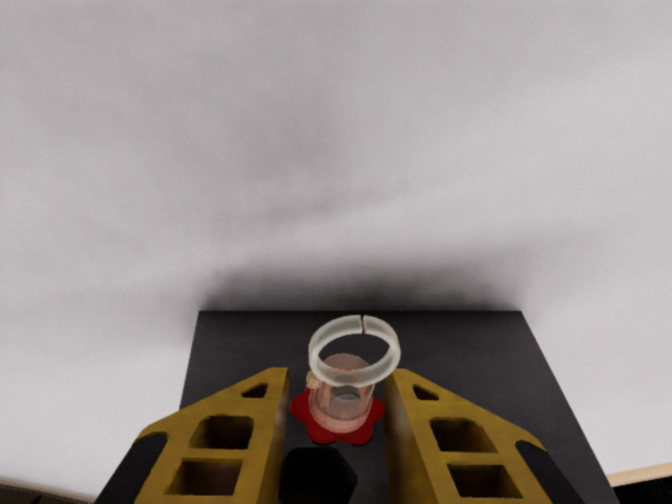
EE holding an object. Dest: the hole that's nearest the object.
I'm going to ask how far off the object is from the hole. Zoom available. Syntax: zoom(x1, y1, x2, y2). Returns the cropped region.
zoom(180, 234, 450, 504)
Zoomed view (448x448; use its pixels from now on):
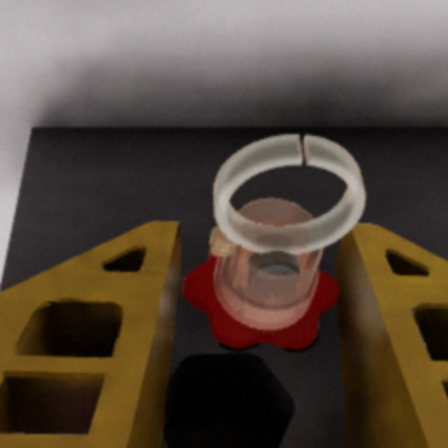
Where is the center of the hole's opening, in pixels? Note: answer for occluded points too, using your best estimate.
(223, 409)
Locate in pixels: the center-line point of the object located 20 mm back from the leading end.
(283, 215)
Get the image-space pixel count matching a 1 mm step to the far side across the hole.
5.9
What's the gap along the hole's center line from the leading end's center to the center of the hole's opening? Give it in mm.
27.6 mm
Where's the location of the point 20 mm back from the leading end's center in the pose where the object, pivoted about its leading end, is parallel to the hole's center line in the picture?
(272, 223)
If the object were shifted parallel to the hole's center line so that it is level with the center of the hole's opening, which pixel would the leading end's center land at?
(245, 374)
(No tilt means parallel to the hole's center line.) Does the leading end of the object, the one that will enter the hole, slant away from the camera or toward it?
toward
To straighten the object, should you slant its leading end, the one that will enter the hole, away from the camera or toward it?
away
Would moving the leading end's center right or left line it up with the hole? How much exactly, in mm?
3.0 mm left
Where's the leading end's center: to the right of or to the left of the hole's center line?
right
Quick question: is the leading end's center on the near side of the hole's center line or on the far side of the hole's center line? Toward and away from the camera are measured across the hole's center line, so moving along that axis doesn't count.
far side
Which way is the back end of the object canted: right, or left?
It's canted right.
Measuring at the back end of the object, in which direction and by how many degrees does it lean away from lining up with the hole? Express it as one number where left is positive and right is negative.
-4.2°
